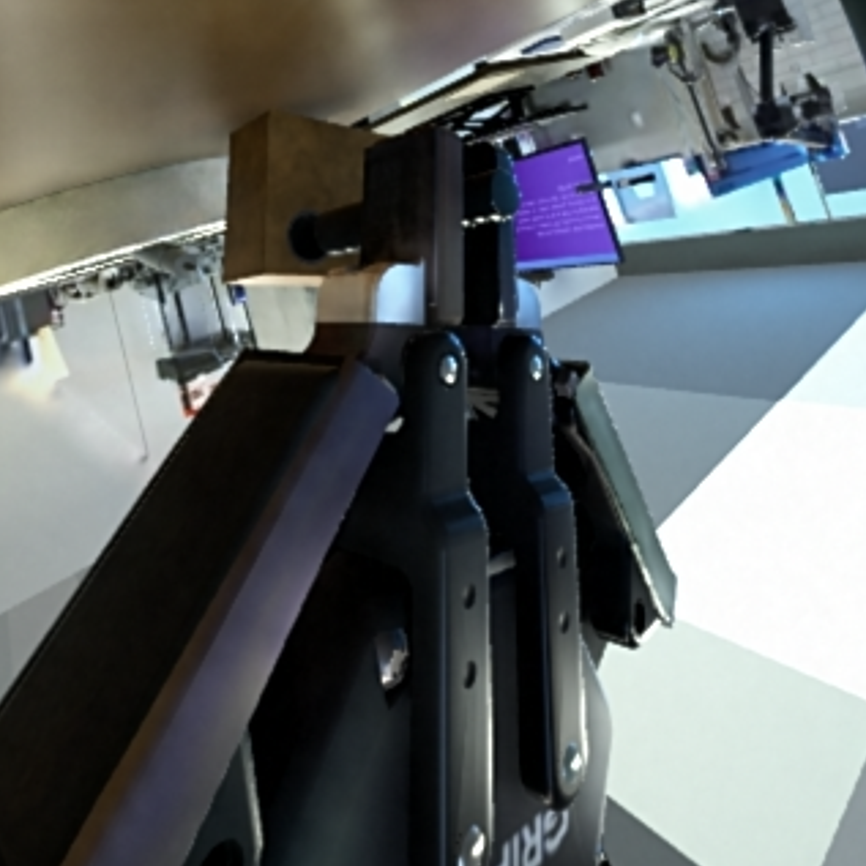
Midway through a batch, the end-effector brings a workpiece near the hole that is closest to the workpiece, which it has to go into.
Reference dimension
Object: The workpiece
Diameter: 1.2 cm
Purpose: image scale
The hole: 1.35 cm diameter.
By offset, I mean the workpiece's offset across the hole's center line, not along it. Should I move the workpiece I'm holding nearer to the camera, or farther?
I should move it farther.
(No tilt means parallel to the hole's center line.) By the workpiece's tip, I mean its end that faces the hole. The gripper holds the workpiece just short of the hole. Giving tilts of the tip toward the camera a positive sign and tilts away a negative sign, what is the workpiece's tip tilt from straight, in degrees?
+2.9°
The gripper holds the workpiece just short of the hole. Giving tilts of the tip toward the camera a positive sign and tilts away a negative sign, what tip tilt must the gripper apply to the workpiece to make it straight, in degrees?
-2.9°
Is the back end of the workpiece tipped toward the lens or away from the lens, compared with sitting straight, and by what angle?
Away from the lens, 2.9°
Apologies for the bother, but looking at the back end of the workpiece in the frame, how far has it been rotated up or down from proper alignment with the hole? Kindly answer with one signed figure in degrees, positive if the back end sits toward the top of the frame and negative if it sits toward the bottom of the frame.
-1.6°
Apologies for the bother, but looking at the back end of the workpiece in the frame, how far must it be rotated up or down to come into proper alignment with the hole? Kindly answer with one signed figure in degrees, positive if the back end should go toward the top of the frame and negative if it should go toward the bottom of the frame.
+1.6°
